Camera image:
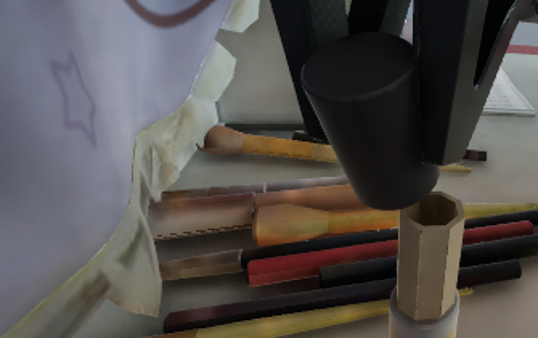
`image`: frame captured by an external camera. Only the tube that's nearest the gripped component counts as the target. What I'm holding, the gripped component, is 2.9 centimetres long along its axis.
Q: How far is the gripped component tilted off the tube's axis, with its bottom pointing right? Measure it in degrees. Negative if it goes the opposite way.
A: +11

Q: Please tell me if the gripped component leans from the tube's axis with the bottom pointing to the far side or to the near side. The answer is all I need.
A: Far side

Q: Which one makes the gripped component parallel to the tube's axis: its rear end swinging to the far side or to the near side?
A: Far side

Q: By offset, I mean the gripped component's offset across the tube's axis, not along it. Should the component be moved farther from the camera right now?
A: No

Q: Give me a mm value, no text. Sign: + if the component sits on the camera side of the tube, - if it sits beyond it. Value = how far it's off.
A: -5.2
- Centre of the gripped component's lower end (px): [397, 175]
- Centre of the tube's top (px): [432, 209]
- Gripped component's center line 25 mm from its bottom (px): [366, 81]
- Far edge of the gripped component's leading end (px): [397, 143]
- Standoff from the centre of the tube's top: 4.8 mm
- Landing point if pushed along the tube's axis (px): [396, 194]
